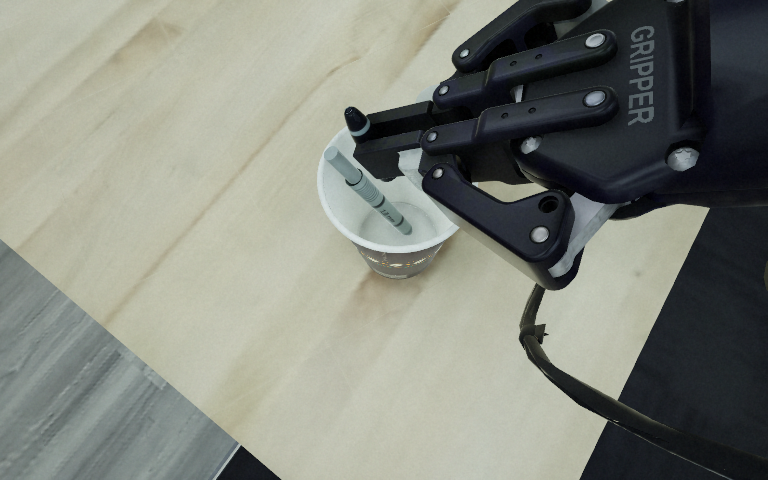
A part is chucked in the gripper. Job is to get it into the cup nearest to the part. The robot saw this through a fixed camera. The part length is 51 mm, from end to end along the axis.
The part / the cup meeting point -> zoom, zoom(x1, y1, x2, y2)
zoom(250, 90, 520, 360)
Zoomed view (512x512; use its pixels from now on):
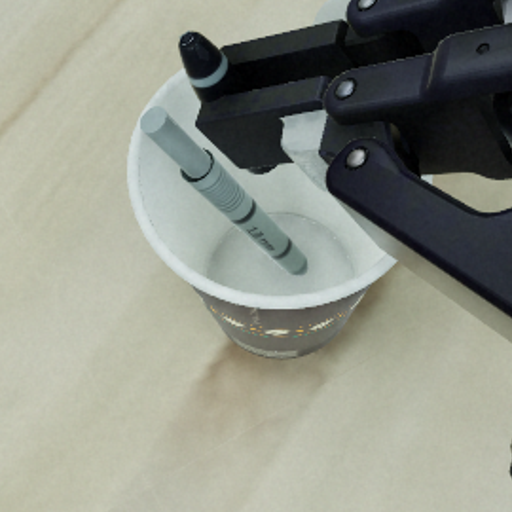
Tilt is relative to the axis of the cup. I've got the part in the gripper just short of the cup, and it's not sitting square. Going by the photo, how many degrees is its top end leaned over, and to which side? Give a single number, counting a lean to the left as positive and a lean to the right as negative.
17°
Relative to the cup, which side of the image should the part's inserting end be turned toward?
Left
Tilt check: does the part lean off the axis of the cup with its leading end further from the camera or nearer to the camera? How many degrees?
Nearer, 5°
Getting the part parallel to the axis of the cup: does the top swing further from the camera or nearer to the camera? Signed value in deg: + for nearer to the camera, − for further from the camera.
5
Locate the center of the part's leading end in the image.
(262, 155)
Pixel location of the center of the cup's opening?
(278, 162)
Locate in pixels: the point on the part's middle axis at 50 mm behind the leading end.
(190, 41)
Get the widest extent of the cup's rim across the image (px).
285 px
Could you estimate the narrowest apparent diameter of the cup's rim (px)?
252 px
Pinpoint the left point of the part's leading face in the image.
(241, 160)
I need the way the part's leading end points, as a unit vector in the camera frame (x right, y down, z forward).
[0.34, 0.38, 0.86]
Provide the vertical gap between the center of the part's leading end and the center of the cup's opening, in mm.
4 mm
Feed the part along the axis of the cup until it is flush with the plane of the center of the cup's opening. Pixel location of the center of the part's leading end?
(263, 162)
